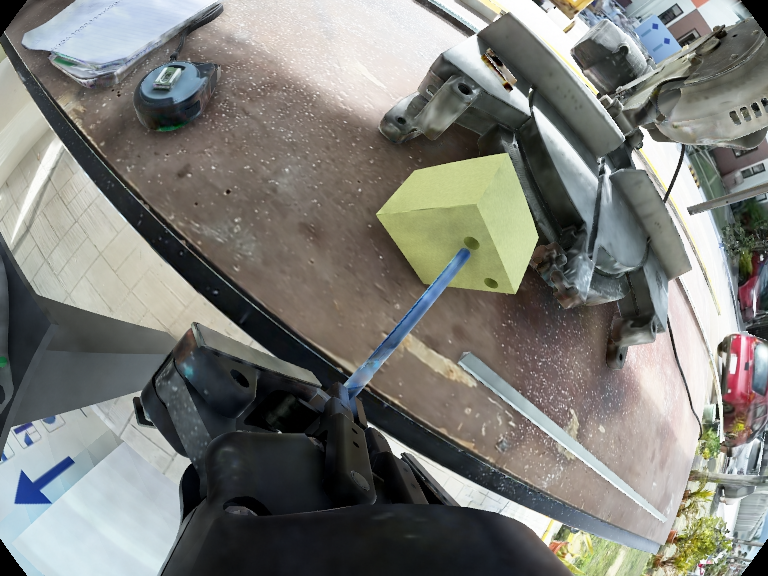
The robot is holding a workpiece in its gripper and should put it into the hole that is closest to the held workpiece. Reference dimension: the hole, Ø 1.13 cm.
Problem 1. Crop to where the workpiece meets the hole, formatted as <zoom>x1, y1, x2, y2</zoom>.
<zoom>410, 200, 510, 300</zoom>
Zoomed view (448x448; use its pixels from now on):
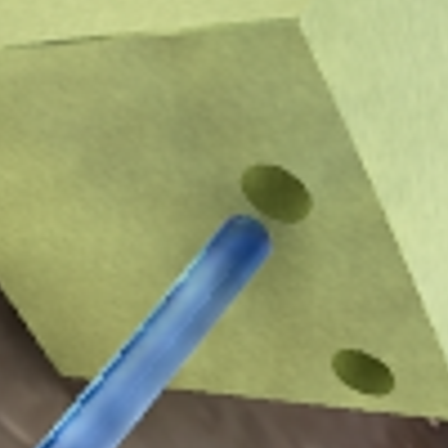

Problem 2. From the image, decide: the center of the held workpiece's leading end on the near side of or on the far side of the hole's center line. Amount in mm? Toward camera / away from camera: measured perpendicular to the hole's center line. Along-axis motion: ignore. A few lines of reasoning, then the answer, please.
Leading end at (253, 230), hole at (276, 193)
Gap along the axis ≈ 3.2 mm
Pushed straight in, it lands at (261, 215)
Its miss has a component of 26.2 px to the far side
Scale that way ≈ 4.22 px/mm
Offset = 26.2 / 4.22 = 6.2 mm
=> far side, 6.2 mm

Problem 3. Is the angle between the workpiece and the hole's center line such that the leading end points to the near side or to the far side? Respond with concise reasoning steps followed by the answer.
If it were straight, the workpiece would be seen about 54° from end-on
It's seen about 56° from end-on
Its back end leans 56 - 54 = 2° to the far side, so its leading end points to the near side
=> near side

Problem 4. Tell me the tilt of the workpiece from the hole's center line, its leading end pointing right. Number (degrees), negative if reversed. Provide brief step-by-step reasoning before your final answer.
Leading end at (253, 230)
30 mm back along its center line: (135, 375)
If it were straight, that would be at (160, 386)
The difference has a component of 27.4 px left
At about 7.44 px/mm, that's 27.4 / 7.44 = 3.7 mm
Its back end leans asin(3.7 / 30) = 7° that way, so its leading end points right
=> 7

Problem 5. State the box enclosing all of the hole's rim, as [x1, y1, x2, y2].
[240, 163, 312, 222]

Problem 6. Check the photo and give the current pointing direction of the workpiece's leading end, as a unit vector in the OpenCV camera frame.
[0.64, -0.70, 0.32]

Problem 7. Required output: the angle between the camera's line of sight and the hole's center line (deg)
52°
